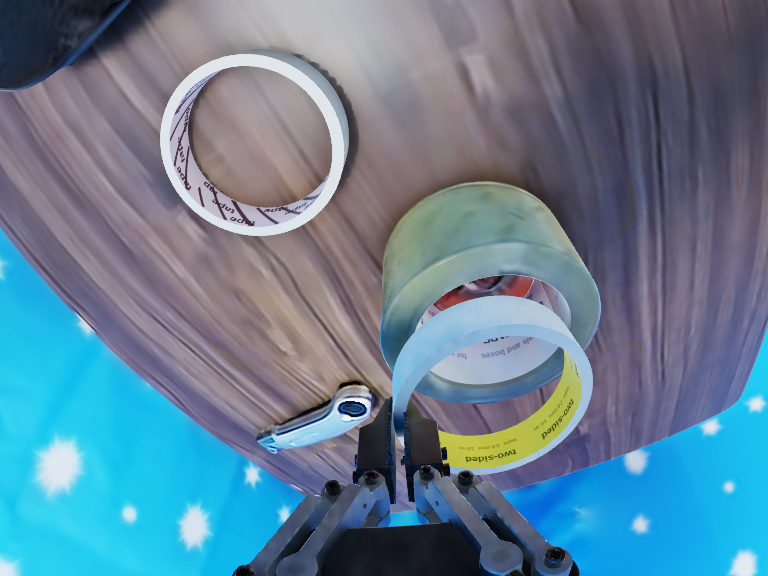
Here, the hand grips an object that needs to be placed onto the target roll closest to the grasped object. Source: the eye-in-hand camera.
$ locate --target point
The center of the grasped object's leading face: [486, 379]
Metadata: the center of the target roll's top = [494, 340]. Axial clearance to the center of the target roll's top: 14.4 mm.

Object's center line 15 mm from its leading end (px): [493, 399]
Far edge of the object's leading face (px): [500, 437]
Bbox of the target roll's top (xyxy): [381, 245, 600, 405]
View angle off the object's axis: 42°
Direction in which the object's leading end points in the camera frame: [0.00, -0.44, 0.90]
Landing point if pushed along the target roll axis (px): [482, 357]
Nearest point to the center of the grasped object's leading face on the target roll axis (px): [499, 362]
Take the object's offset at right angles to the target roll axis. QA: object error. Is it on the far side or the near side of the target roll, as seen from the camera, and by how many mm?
Far side, 11 mm
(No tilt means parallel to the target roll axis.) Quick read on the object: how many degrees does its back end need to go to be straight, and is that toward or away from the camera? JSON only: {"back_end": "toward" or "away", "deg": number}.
{"back_end": "away", "deg": 12}
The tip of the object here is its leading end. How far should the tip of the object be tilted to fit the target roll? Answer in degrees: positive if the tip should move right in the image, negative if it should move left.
+5°
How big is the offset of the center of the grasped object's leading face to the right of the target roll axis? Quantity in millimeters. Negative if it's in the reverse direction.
-8
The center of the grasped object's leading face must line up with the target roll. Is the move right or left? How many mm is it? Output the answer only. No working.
8 mm right
